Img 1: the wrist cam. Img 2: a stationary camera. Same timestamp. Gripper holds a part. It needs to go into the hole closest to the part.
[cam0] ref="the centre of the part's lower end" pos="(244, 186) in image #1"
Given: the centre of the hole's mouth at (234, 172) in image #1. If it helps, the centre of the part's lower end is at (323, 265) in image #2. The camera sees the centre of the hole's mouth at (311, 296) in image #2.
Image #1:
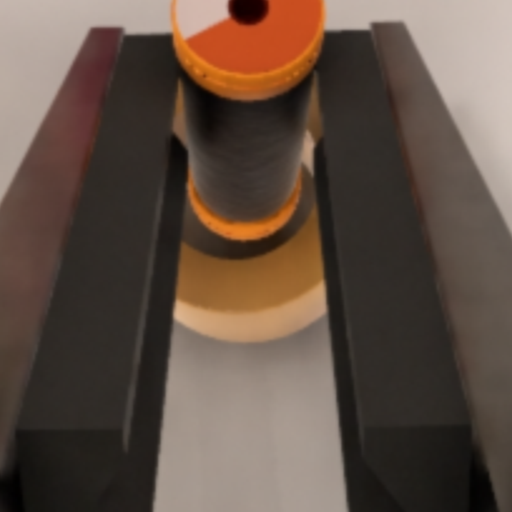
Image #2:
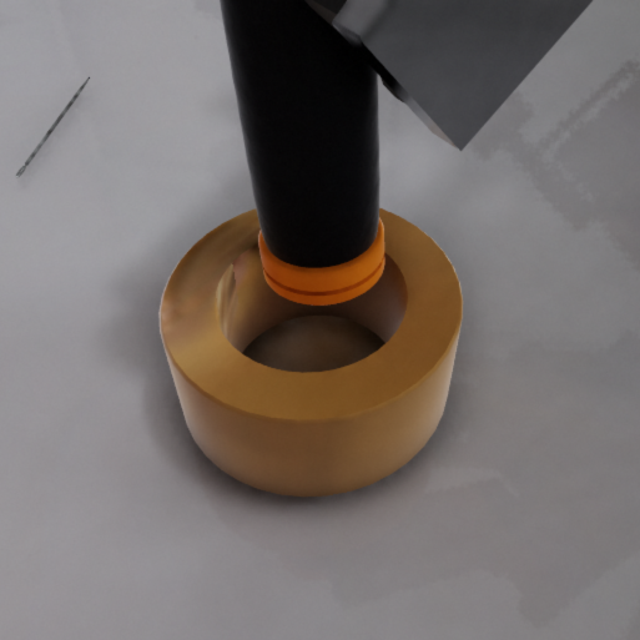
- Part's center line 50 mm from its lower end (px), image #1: (247, 41)
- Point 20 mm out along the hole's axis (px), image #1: (221, 125)
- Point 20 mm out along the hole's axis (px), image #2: (308, 185)
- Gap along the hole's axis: 2.7 mm
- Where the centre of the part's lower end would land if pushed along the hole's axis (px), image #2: (324, 279)
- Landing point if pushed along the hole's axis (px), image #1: (245, 191)

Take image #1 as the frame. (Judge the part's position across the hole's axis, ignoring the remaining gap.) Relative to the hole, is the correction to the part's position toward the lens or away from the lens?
Away from the lens

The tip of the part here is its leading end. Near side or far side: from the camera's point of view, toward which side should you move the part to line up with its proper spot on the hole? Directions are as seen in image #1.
Far side

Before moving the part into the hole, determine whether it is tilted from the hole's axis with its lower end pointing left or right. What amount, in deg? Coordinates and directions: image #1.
Left, 5°

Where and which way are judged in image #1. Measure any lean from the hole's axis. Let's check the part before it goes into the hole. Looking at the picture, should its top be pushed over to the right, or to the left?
Left

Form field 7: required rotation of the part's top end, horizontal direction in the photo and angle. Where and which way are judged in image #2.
Right, 4°
